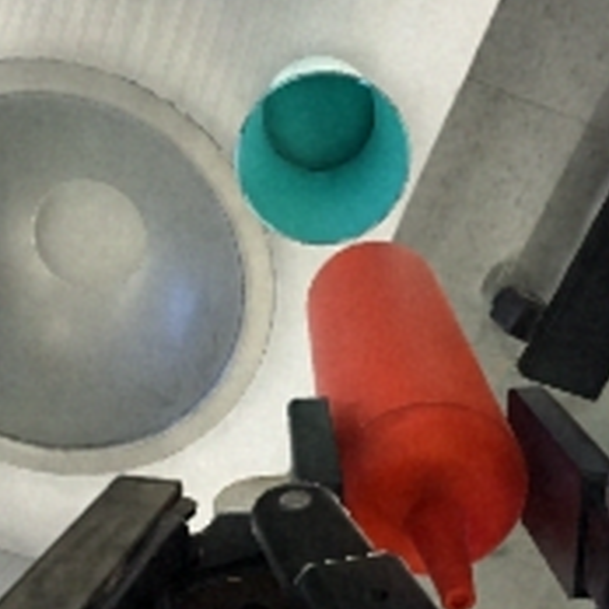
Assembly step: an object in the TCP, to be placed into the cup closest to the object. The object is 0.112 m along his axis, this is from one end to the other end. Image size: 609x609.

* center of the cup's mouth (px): (322, 161)
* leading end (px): (372, 302)
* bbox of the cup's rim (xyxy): [238, 74, 408, 242]
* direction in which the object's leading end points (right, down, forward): [0.00, -0.45, 0.89]
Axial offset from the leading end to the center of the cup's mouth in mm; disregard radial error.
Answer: Hard to tell when looking along the axis: probably 24 to 51 mm. A look from the side would help.
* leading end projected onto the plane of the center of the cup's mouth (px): (364, 257)
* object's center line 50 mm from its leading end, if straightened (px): (389, 393)
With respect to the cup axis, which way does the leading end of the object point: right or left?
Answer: left
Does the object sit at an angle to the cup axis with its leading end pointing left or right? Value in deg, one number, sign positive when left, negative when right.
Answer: +2.2
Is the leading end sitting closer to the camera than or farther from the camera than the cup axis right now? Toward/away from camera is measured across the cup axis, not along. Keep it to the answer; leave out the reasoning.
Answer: farther
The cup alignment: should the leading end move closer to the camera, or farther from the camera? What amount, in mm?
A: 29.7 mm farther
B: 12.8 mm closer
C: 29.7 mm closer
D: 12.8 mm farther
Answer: C
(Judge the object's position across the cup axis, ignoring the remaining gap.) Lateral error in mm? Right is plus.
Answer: 7.4 mm
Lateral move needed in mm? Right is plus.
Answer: -7.4 mm
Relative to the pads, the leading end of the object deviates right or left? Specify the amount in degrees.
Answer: right, 1.5°
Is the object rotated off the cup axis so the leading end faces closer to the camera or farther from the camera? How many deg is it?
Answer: closer, 1.4°
